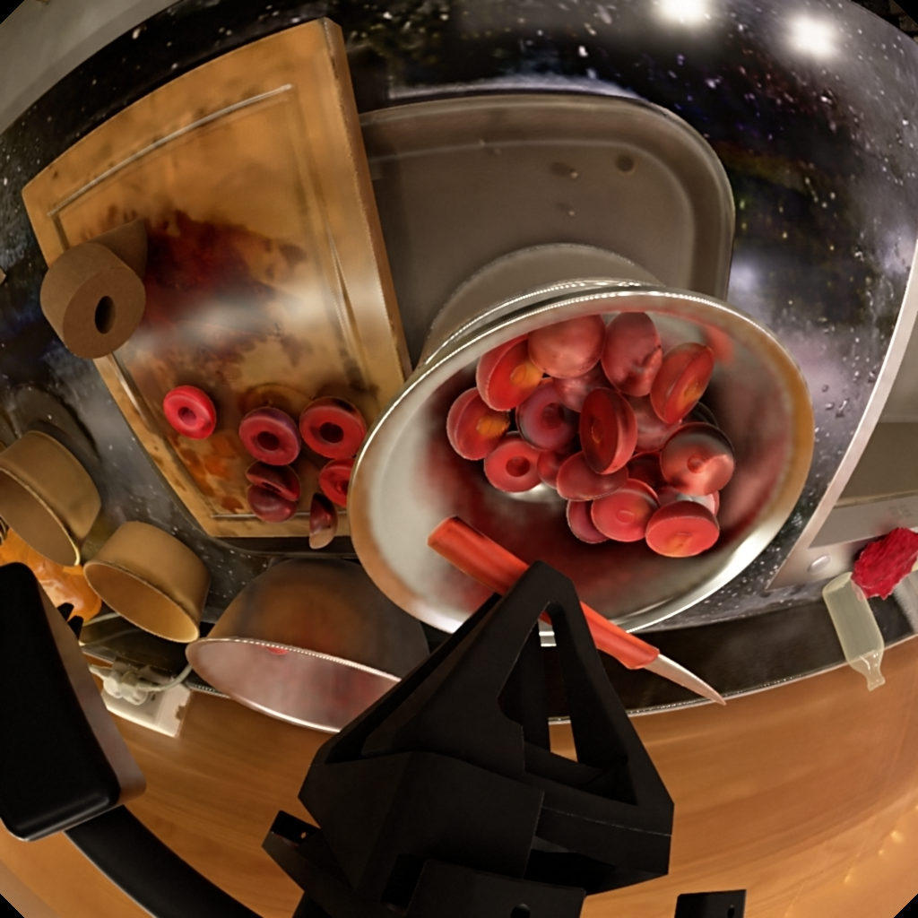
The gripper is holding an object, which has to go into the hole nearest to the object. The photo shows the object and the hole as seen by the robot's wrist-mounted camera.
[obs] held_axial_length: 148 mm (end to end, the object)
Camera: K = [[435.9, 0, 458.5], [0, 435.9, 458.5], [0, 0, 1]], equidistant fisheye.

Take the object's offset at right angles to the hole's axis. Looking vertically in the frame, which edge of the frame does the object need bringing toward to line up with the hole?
The bottom edge
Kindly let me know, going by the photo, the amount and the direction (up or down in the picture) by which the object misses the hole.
Up, 18.4 mm
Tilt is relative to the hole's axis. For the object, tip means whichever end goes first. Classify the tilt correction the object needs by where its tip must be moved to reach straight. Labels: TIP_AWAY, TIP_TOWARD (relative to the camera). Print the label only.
TIP_AWAY
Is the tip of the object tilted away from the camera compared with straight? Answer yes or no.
no
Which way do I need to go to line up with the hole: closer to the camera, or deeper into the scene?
Closer to the camera.
